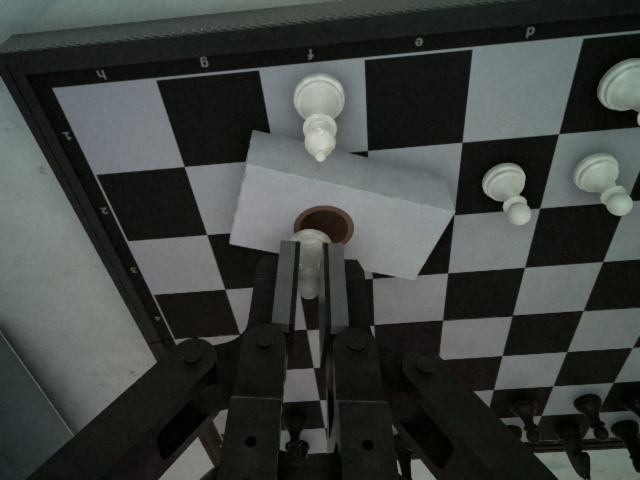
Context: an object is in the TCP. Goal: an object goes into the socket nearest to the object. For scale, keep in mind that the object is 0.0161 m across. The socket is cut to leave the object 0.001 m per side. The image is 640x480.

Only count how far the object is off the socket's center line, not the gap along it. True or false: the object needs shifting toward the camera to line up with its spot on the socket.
True
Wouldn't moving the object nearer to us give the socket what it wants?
Yes
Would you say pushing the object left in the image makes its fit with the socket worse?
Yes
